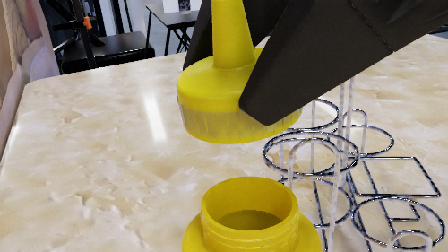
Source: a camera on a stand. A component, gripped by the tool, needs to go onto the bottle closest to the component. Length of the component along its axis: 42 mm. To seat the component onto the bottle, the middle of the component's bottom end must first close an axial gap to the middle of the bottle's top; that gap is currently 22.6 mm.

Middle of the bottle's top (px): [248, 202]
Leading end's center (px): [241, 113]
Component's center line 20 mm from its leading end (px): [233, 53]
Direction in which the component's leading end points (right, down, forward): [0.20, 0.82, 0.53]
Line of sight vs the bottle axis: 53°
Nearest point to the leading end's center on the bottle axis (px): [245, 138]
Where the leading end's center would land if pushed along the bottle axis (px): [243, 171]
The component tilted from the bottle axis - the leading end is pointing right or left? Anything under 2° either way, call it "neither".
Right
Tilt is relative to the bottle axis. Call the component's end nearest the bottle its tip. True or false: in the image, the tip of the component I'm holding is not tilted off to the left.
True
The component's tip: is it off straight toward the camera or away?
Away, by 3°.
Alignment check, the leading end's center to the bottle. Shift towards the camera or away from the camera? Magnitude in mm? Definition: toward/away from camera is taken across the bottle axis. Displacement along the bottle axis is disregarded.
18 mm towards
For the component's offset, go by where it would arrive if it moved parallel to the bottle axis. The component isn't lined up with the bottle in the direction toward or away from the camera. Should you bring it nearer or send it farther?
Nearer
